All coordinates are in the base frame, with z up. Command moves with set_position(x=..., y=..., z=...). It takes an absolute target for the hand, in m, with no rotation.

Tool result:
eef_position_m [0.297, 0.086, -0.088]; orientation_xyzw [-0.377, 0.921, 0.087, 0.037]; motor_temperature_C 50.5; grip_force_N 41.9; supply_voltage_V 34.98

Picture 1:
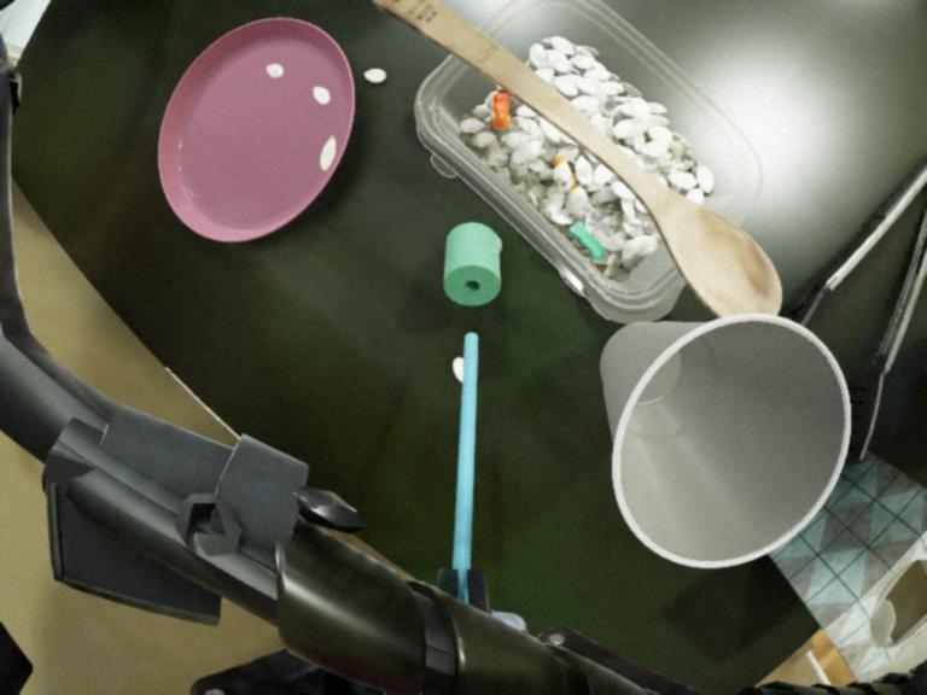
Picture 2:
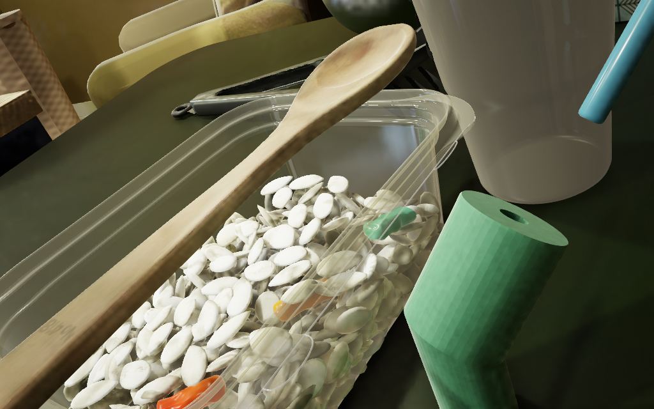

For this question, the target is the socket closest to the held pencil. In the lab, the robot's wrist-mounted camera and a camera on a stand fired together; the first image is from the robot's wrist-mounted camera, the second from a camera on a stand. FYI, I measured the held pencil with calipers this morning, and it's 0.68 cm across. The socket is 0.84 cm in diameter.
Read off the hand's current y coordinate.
0.086
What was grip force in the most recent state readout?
41.9 N
